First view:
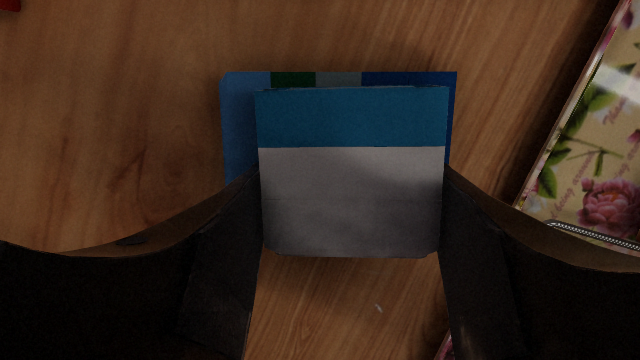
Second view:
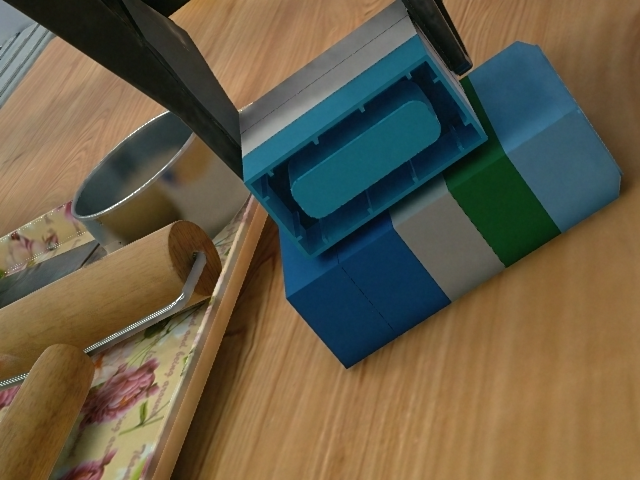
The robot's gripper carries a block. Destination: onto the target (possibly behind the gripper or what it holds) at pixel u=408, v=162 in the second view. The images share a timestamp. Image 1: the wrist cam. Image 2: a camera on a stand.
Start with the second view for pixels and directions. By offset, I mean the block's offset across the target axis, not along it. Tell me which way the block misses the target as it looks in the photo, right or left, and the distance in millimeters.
Left, 5.7 millimeters
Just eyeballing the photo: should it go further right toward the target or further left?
It should go further right.
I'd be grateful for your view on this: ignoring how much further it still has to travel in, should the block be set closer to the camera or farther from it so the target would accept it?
closer
